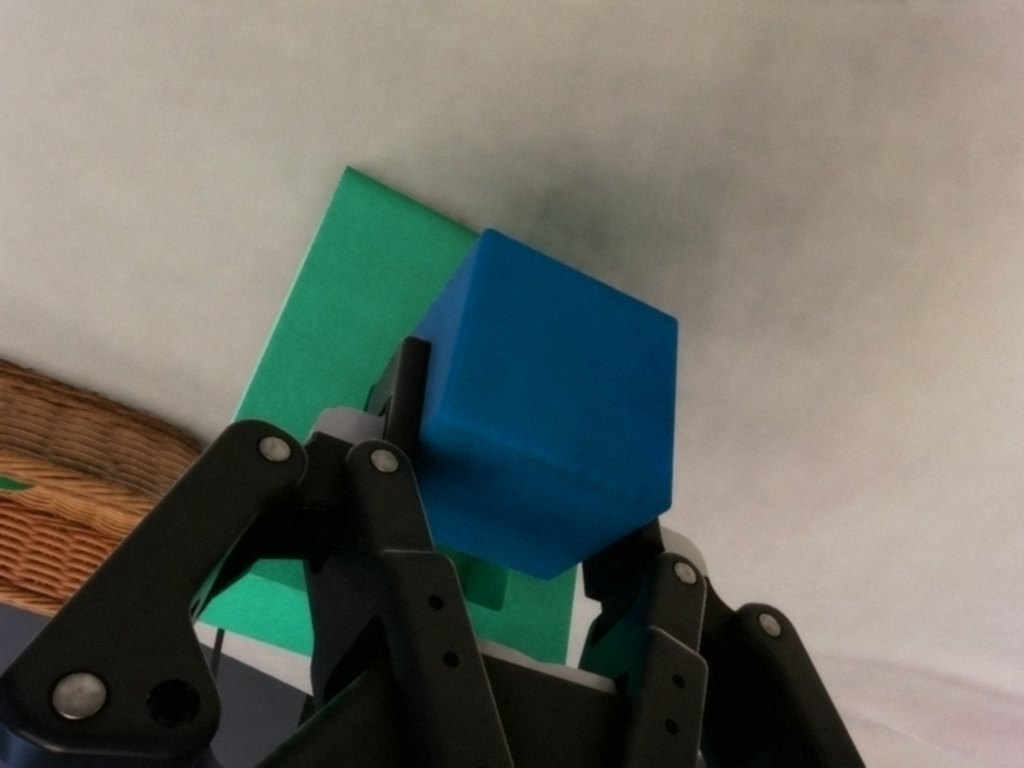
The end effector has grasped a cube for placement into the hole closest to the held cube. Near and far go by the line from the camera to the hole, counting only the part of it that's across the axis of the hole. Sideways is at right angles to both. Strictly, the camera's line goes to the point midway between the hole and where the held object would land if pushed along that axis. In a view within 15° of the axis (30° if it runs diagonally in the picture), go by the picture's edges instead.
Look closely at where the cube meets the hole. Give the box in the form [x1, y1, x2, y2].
[190, 280, 670, 760]
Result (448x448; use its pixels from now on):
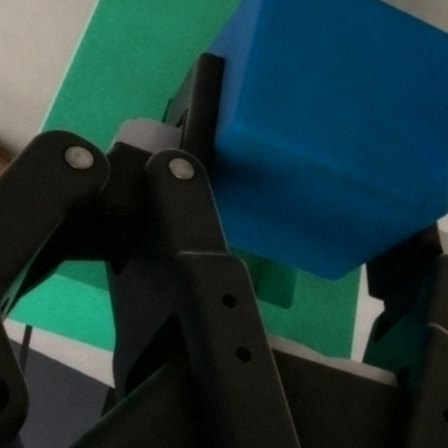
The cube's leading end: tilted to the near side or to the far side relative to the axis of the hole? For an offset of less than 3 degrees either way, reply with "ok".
ok
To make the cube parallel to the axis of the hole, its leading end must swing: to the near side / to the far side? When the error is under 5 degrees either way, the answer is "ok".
ok
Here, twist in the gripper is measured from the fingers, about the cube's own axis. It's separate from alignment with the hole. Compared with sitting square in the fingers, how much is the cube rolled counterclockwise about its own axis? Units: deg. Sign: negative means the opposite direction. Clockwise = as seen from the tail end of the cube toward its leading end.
-0.3
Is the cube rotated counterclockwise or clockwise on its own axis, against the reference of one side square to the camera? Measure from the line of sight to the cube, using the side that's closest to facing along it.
counterclockwise
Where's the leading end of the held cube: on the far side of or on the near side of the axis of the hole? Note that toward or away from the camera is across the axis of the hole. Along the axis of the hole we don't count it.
near side
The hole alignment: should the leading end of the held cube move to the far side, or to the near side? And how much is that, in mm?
far side, 5.8 mm
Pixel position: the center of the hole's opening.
[228, 199]
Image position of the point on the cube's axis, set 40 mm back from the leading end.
[339, 96]
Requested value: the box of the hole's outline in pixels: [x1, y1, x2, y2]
[119, 95, 317, 311]
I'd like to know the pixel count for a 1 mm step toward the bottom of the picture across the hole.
3.3
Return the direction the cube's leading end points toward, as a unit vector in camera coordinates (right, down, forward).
[-0.46, 0.47, 0.76]
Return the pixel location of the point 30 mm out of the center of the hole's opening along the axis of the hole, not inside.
[272, 158]
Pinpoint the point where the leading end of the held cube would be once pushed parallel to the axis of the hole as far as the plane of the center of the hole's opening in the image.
[216, 211]
